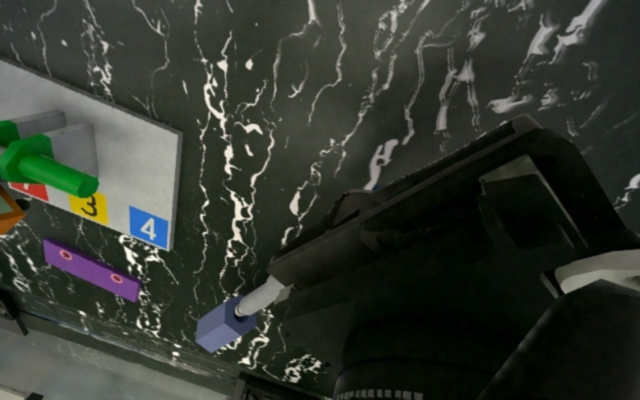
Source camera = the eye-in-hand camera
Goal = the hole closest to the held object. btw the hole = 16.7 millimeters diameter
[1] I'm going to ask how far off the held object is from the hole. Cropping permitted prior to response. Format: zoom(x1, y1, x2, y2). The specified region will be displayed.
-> zoom(210, 270, 310, 370)
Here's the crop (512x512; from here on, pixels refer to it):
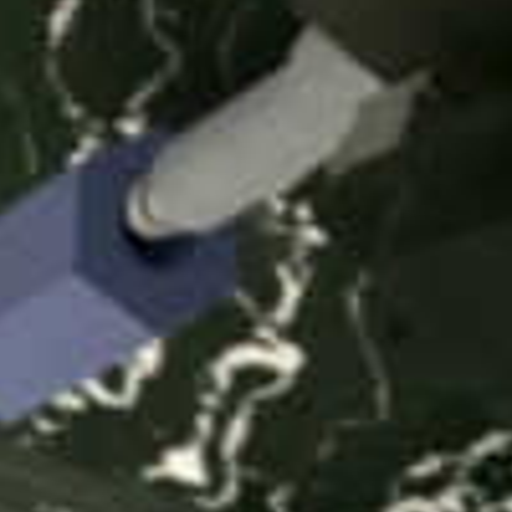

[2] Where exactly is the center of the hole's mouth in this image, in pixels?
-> [160, 225]

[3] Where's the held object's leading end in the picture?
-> [147, 212]

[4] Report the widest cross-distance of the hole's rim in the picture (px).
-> 91

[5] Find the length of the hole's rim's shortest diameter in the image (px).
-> 76

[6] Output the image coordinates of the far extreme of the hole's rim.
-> [191, 205]

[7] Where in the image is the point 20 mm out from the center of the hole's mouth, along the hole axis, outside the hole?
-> [220, 187]

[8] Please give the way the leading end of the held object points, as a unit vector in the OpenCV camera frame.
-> [-0.69, 0.54, 0.48]

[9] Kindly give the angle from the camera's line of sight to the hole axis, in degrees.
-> 36.7

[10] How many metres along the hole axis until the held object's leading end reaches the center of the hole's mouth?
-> 0.018 m

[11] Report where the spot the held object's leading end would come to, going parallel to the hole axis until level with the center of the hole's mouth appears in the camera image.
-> [93, 247]

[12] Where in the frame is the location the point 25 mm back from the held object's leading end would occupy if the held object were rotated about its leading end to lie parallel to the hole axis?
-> [230, 159]

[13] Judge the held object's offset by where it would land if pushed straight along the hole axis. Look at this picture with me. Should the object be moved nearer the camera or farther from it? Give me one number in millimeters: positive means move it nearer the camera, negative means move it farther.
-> -14 mm

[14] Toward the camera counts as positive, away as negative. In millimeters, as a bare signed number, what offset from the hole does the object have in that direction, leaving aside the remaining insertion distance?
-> 14
